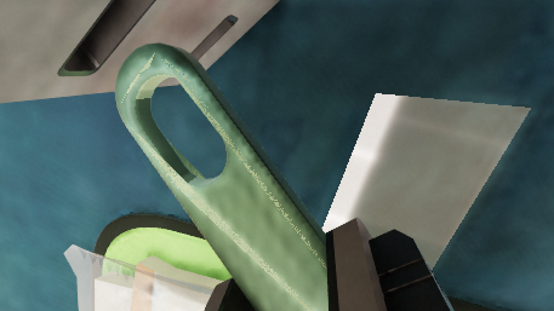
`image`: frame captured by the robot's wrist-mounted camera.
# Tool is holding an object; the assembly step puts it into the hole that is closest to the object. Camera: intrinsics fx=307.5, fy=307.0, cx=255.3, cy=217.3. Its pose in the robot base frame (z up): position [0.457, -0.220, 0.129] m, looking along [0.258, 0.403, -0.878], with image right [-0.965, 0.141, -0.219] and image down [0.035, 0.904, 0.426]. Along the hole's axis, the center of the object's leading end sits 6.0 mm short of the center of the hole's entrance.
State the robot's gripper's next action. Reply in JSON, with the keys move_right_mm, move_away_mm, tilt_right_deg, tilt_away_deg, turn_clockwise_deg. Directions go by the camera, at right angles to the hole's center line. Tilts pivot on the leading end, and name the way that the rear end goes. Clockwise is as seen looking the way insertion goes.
{"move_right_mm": -0.7, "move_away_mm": 0.4, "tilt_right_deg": 4, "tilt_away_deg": 2, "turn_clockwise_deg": 0}
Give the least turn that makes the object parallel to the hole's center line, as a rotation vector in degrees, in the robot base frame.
[-3, -2, 2]
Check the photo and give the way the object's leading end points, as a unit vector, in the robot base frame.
[0.45, -0.89, -0.05]
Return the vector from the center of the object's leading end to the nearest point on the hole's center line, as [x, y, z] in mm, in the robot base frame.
[0.7, 0.4, 0.0]
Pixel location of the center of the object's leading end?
(136, 56)
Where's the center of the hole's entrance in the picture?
(111, 30)
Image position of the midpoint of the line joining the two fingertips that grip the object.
(304, 302)
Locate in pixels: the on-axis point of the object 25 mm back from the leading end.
(213, 169)
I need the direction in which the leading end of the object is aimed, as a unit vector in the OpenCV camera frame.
[-0.55, -0.81, -0.20]
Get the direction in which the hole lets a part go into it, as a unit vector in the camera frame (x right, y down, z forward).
[-0.59, -0.77, -0.23]
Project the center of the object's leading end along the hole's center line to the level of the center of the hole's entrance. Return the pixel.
(114, 26)
